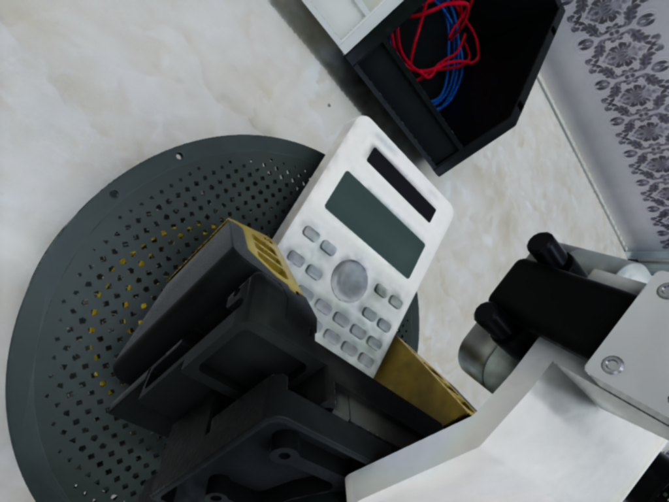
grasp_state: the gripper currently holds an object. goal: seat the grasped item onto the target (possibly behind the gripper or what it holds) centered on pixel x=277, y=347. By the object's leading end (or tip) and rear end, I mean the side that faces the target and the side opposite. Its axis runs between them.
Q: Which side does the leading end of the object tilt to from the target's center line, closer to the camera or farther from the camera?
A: Farther
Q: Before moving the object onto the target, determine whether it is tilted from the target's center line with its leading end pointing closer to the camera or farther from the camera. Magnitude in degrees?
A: Farther, 5 deg
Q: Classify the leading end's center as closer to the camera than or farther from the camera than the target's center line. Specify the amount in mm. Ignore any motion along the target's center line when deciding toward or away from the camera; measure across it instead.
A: Farther, 11 mm
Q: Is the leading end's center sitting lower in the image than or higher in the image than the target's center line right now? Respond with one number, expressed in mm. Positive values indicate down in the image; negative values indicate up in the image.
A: -30
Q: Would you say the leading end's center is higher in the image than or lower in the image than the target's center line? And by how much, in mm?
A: Higher, 30 mm
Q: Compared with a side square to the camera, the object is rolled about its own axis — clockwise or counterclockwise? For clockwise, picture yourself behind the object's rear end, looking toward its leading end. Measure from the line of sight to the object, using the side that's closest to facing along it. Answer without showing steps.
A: Clockwise
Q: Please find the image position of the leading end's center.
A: (327, 294)
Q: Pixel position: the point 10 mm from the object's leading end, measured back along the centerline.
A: (338, 295)
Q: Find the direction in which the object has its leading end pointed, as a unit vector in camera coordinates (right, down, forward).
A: [-0.52, 0.02, 0.85]
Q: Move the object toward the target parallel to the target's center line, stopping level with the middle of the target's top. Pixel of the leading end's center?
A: (313, 292)
